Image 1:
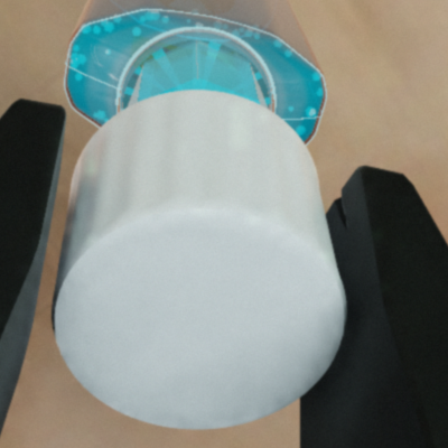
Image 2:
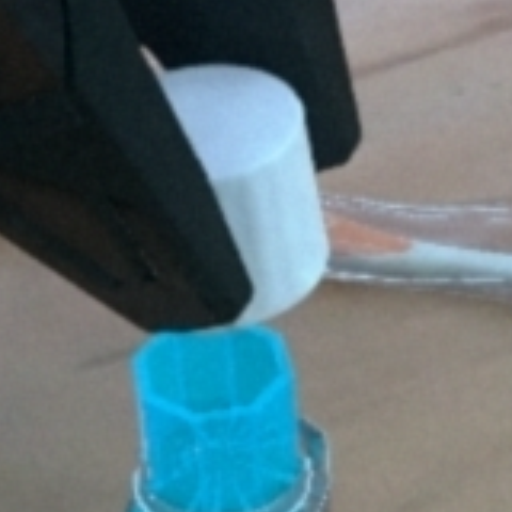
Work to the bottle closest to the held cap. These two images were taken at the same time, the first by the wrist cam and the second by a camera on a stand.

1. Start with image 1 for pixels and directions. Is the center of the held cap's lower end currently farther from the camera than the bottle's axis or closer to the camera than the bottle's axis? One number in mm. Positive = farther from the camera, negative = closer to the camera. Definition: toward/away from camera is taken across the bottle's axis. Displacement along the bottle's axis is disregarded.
-1.6
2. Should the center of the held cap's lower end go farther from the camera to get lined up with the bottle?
Yes
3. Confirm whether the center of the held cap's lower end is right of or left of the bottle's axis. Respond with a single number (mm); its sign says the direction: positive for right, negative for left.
-0.5
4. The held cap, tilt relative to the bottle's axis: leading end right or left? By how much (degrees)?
Left, 0.4 degrees
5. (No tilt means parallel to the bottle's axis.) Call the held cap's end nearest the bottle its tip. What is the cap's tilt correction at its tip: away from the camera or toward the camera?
The tip needs 4.9° away from the camera.
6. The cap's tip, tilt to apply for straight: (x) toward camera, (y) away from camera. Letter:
y
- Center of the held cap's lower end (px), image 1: (194, 201)
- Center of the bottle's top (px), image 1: (198, 156)
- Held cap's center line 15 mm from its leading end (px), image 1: (198, 304)
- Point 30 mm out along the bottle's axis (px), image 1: (203, 315)
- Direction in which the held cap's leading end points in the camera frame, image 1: [0.01, -0.54, 0.84]
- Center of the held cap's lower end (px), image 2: (220, 263)
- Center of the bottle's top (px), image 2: (213, 366)
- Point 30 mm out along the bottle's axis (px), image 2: (193, 140)
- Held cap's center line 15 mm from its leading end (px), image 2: (198, 146)
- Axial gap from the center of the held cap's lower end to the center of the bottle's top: 14.0 mm
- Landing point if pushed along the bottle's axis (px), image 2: (228, 365)
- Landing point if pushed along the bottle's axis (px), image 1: (193, 142)
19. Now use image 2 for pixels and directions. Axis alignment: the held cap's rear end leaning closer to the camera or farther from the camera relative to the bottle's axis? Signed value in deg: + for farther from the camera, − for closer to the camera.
0.8
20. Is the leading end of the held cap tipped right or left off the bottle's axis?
Right
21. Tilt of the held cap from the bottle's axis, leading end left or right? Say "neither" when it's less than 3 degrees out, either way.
Right
